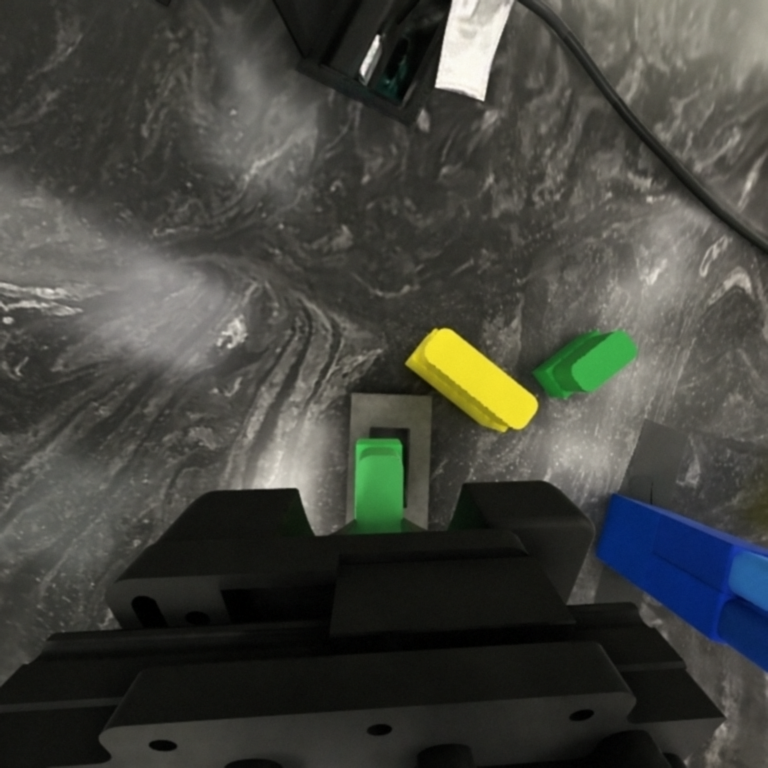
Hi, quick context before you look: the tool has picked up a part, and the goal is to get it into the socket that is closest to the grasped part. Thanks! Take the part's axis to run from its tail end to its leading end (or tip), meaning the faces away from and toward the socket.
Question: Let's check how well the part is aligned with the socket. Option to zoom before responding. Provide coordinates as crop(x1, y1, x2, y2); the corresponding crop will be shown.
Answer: crop(290, 410, 450, 570)
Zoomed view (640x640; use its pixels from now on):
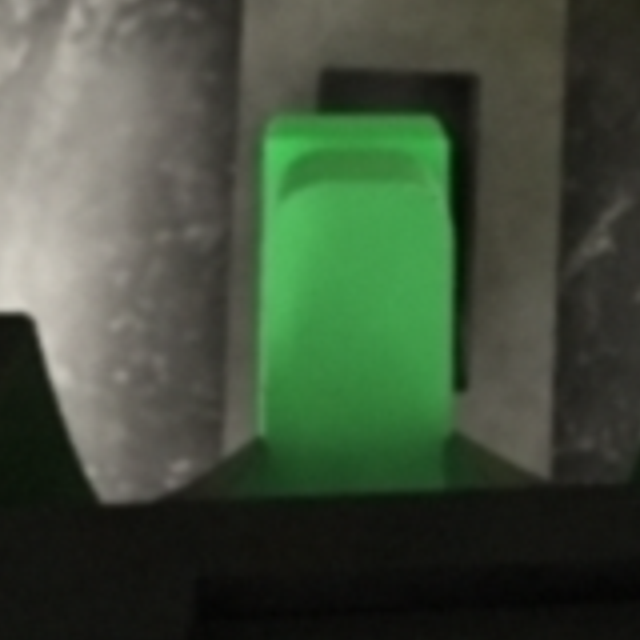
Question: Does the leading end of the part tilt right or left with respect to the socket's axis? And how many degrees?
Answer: 0°
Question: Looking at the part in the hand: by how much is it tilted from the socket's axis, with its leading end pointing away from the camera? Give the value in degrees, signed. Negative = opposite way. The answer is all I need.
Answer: 0
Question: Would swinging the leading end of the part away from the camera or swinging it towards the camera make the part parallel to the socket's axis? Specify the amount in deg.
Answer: 0°
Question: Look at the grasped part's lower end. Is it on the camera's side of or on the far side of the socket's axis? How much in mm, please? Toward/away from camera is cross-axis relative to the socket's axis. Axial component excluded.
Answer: Far side, 3.0 mm
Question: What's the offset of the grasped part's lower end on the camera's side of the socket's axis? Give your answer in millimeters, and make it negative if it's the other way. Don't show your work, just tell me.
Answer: -3.0
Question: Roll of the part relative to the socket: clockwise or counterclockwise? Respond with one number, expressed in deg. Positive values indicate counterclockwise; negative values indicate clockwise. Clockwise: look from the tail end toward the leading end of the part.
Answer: 2
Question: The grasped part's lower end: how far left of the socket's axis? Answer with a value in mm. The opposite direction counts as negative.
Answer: 9.4
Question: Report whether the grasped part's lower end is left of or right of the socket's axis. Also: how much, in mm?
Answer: Left, 9.4 mm
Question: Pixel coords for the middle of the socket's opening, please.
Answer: (393,230)
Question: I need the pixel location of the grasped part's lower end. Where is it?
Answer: (352,283)
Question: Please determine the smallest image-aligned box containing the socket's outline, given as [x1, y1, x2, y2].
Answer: [304, 67, 481, 393]
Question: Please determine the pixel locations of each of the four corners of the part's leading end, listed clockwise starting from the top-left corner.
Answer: (271,114), (436,114), (433,452), (267,455)
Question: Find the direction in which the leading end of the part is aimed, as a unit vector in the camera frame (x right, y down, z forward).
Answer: [-0.05, 0.03, 1.00]
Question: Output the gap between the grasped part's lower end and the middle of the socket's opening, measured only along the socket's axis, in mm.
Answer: 16.5 mm
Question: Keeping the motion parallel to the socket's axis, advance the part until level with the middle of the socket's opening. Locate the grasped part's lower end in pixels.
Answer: (350,252)
